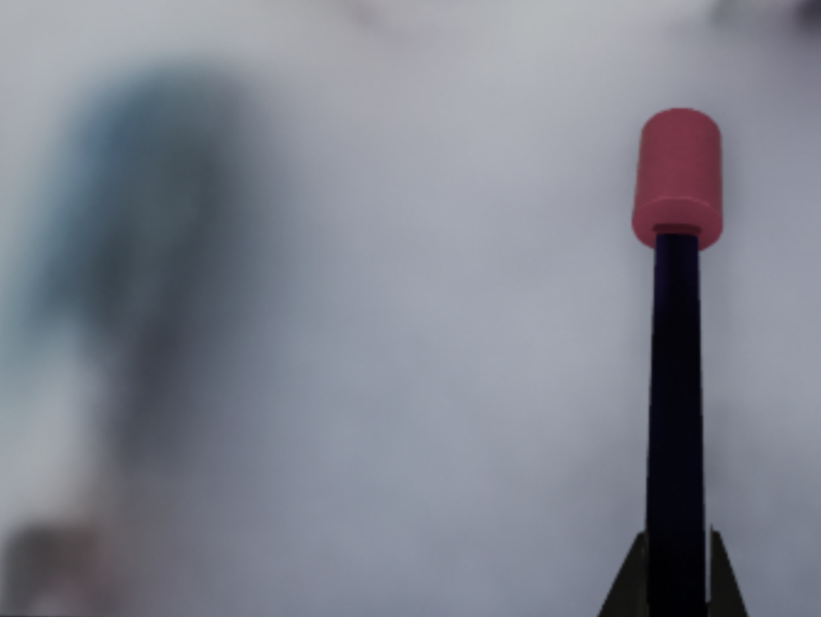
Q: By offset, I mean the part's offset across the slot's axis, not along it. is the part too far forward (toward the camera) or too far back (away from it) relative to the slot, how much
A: too far forward, 2.8 mm
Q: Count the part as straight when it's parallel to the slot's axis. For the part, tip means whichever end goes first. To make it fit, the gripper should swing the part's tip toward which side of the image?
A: Right
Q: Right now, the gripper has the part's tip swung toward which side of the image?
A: Left
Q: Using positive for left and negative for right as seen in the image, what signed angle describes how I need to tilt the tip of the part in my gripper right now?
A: -2°
